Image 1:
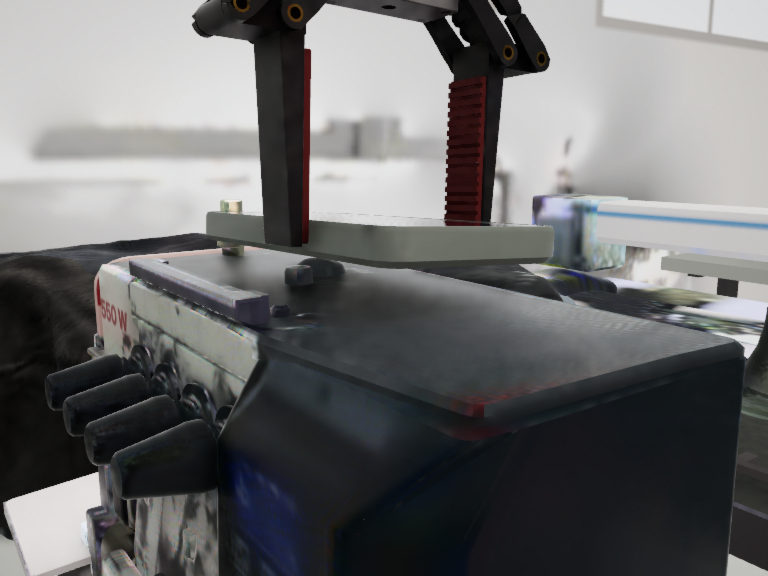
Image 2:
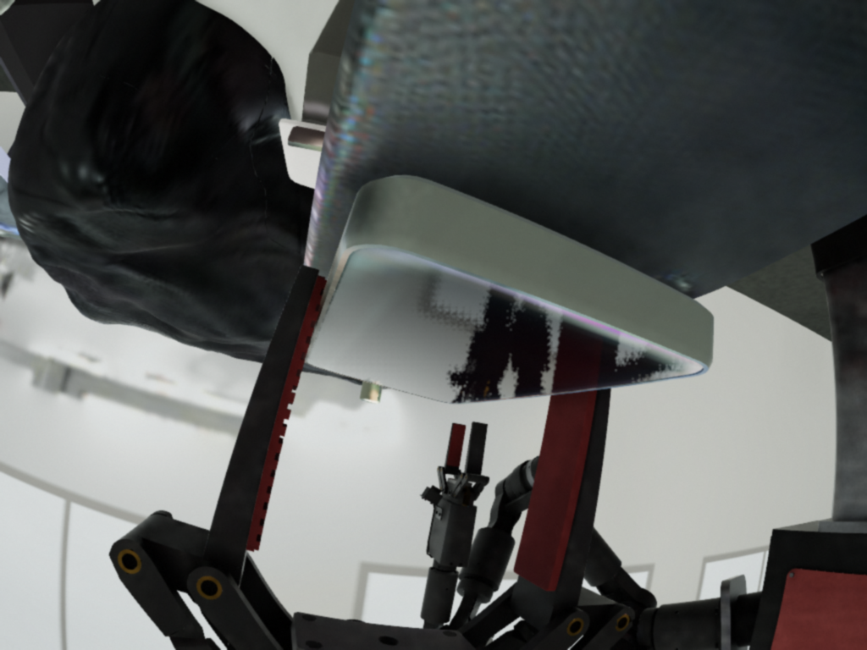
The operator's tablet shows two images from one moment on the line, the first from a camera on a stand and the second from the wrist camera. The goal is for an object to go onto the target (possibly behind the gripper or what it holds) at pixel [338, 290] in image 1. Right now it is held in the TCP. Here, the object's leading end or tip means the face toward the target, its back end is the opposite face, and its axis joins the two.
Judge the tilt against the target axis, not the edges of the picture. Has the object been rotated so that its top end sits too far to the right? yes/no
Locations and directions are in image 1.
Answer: yes

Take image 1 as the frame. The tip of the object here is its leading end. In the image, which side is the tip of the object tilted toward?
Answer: Left

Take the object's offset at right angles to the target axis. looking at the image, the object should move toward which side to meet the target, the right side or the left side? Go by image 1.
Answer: the left side

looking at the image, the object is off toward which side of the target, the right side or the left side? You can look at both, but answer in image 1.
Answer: the right side

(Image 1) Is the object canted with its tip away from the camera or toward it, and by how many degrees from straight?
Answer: Tip toward the camera, 4°

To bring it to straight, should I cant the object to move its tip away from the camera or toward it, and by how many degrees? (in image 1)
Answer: Tip away from the camera, 4°

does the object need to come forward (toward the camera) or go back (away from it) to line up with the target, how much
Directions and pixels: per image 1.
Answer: forward, 9 mm

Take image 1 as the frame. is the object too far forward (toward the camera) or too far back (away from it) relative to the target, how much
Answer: too far back, 9 mm

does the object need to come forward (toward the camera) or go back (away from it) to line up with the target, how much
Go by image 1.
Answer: forward, 9 mm
